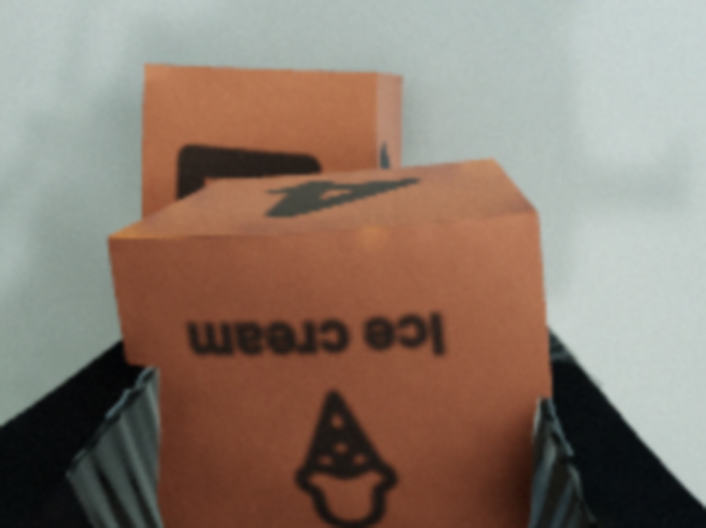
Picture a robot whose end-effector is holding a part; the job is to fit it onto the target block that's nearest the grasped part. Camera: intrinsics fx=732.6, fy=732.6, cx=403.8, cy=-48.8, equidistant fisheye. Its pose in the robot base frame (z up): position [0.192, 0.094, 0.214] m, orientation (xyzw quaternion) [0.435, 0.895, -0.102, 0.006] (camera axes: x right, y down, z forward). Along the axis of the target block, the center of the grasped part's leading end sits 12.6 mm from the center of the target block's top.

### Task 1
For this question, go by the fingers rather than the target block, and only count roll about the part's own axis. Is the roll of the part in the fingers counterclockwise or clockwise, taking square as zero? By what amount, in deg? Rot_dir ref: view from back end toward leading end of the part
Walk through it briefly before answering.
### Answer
Across its leading end, its midline runs from [234, 308] to [506, 290]
Square in the fingers, that would run from [233, 291] to [506, 307]
So it's rolled about 8° counterclockwise
So: 8° counterclockwise

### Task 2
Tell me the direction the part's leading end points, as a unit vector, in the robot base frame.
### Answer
[0.03, -0.07, -1.00]

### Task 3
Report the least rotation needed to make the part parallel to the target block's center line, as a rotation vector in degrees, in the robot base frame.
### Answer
[4, 2, 0]

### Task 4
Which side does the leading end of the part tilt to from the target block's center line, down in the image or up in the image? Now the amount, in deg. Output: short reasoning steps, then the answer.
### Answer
Leading end at [368, 303]
30 mm back along its center line: [353, 367]
If it were straight, that would be at [337, 363]
The difference has a component of 3.3 px down in the image
At about 6.33 px/mm, that's 3.3 / 6.33 = 0.5 mm
Its back end leans asin(0.5 / 30) = 1° that way, so its leading end points up in the image
So: 1° up

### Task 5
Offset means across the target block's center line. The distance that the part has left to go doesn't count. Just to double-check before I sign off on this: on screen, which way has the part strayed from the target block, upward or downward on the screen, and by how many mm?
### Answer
Downward, 18.2 mm

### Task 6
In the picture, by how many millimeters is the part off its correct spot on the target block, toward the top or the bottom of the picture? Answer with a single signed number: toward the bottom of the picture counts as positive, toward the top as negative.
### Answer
+18.2 mm

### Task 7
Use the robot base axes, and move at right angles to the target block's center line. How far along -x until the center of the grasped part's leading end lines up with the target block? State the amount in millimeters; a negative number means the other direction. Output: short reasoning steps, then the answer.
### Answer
Move right ≈ -25.1 mm, along [-0.62, 0.78, 0.00]
Move down in the image ≈ -18.2 mm, along [0.78, 0.62, 0.00]
x: -25.1 × -0.62 + -18.2 × 0.78 = 1.4 mm
So: -1.4

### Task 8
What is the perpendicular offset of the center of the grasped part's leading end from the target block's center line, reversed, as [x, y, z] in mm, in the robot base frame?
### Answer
[1.5, -30.9, 0.0]

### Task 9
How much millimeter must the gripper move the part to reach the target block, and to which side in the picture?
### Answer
25.1 mm to the left

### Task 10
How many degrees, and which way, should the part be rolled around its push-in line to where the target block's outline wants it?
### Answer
6° clockwise.

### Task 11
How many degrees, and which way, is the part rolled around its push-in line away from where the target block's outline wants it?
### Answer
6° counterclockwise.
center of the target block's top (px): [252, 190]
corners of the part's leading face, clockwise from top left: [218, 179], [494, 157], [516, 409], [252, 425]
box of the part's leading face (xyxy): [218, 157, 516, 425]
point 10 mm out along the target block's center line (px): [236, 197]
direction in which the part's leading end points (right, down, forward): [0.02, 0.16, 0.99]
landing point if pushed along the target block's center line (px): [377, 285]
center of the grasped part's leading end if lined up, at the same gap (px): [231, 199]
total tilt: 4°
